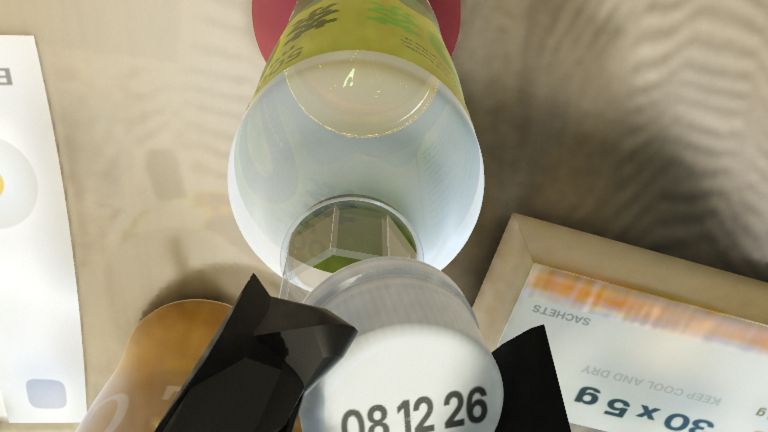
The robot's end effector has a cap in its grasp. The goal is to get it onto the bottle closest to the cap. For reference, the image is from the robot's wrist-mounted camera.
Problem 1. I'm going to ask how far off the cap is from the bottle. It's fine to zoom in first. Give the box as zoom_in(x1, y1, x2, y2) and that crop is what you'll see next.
zoom_in(180, 52, 560, 432)
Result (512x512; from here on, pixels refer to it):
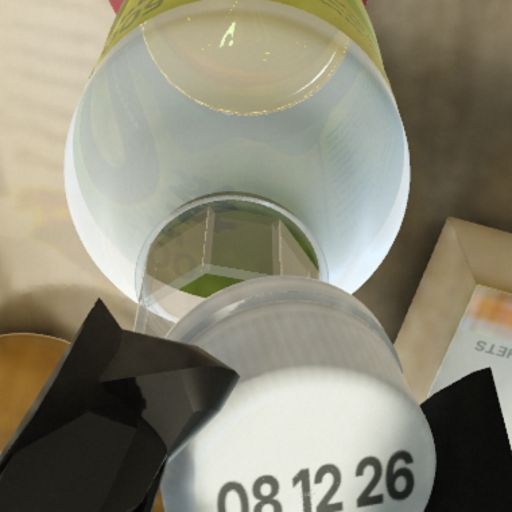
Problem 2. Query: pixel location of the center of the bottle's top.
(225, 350)
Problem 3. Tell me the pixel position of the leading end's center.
(270, 386)
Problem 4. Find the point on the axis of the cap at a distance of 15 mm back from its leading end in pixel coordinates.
(295, 458)
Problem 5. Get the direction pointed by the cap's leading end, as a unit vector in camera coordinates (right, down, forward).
[-0.19, -0.39, 0.90]
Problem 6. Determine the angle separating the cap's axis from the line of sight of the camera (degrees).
34
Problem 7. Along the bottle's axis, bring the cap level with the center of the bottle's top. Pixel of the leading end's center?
(269, 349)
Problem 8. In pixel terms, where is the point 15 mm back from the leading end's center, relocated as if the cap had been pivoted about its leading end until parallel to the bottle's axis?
(271, 465)
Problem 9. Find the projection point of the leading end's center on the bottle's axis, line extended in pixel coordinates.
(223, 387)
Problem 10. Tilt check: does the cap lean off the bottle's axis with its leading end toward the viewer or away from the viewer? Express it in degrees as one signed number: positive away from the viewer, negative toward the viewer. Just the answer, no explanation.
+3
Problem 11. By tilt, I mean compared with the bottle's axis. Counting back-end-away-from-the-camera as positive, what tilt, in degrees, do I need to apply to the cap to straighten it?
3 degrees
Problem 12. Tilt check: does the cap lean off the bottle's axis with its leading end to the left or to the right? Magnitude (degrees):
10° left
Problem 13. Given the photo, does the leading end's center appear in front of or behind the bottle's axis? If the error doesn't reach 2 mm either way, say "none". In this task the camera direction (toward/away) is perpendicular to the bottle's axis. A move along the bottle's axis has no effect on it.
none
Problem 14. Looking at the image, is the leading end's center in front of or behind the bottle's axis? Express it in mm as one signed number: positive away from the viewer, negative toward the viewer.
-0.3
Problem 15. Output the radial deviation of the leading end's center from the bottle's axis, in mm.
5.9
